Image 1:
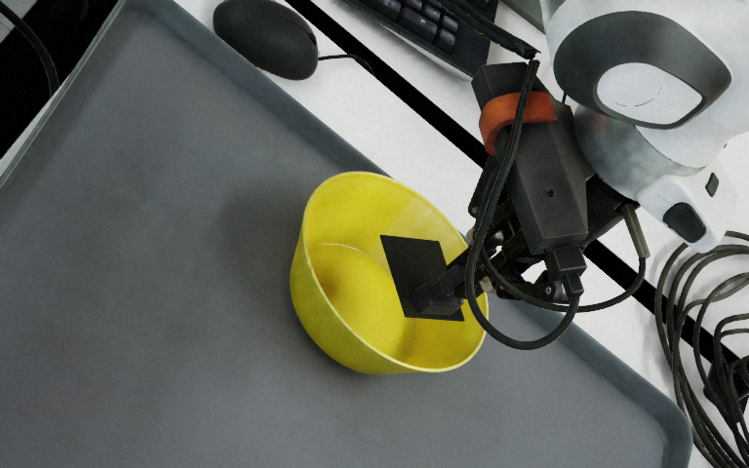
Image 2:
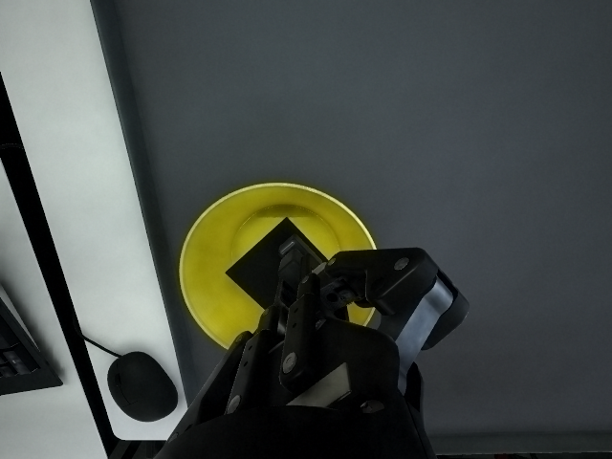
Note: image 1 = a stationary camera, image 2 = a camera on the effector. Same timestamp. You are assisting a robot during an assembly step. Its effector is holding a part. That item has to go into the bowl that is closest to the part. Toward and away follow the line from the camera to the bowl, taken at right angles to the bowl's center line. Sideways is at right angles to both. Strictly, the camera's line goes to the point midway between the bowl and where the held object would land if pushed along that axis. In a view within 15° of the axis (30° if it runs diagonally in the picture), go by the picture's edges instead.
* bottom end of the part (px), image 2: [281, 270]
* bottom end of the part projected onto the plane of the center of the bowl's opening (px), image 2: [282, 266]
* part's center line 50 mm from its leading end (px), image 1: [462, 246]
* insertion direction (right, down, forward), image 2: [0.02, -0.29, 0.96]
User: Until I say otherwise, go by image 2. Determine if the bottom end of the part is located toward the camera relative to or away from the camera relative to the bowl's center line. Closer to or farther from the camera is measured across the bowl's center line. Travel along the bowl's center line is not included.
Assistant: toward
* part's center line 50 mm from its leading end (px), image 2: [273, 303]
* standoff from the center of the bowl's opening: 9 mm
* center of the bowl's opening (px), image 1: [398, 268]
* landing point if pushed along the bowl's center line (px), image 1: [414, 284]
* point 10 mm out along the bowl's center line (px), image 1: [406, 261]
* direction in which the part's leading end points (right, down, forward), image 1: [-0.59, 0.50, 0.63]
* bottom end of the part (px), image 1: [421, 278]
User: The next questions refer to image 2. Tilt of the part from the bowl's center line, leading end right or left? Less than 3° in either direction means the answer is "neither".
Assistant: neither
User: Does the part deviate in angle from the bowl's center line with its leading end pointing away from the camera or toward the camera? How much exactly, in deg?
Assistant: away, 1°
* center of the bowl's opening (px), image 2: [279, 284]
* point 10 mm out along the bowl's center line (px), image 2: [278, 289]
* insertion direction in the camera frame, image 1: [-0.59, 0.50, 0.64]
